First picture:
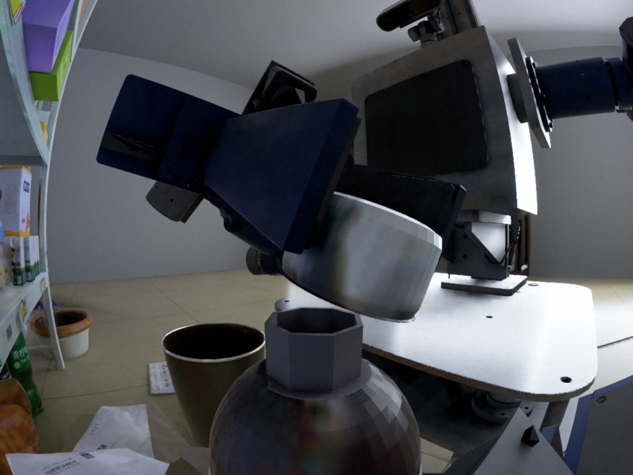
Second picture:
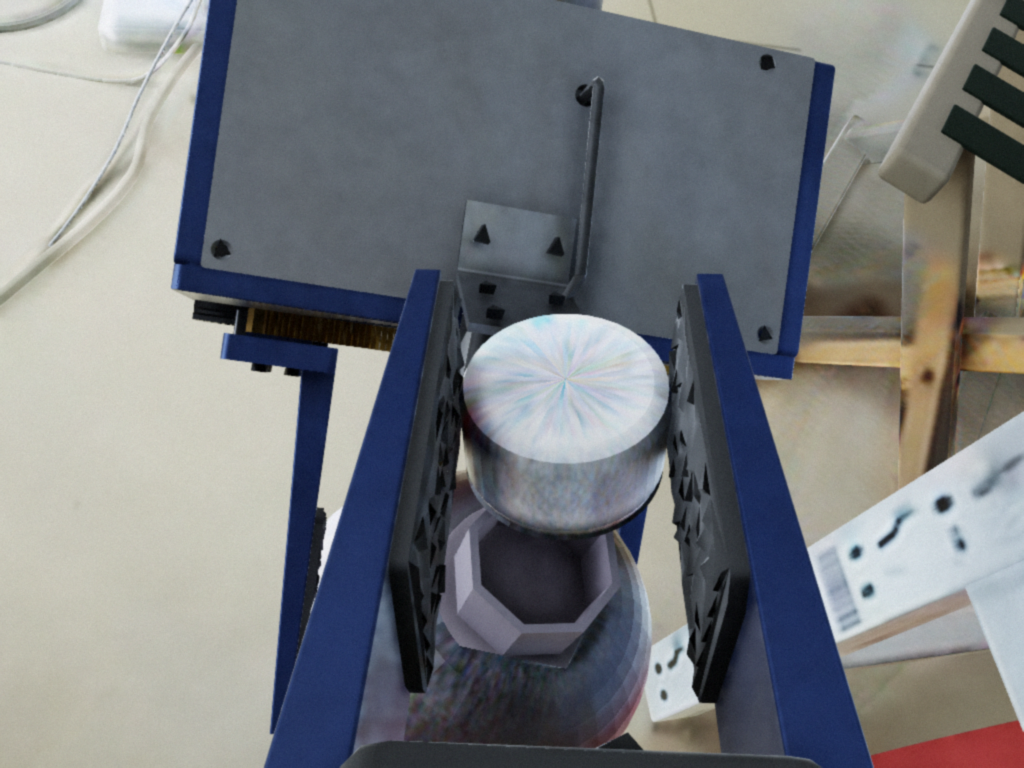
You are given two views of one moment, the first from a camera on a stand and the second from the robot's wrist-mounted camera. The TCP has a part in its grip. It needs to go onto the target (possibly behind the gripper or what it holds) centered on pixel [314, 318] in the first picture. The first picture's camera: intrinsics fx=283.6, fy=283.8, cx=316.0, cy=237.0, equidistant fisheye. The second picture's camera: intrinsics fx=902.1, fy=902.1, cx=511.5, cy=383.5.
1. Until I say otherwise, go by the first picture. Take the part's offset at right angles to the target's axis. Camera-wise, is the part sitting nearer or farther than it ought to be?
nearer
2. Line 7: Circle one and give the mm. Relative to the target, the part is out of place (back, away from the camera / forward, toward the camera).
Forward, toward the camera, 10.9 mm
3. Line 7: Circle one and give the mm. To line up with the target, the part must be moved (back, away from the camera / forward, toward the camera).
Back, away from the camera, 10.9 mm
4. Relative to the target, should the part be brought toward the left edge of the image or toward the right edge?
It should be brought toward the left edge.
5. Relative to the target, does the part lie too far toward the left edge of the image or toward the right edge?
It lies too far toward the right edge.
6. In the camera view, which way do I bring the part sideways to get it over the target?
To the left
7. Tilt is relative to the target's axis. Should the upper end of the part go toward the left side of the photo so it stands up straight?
Yes
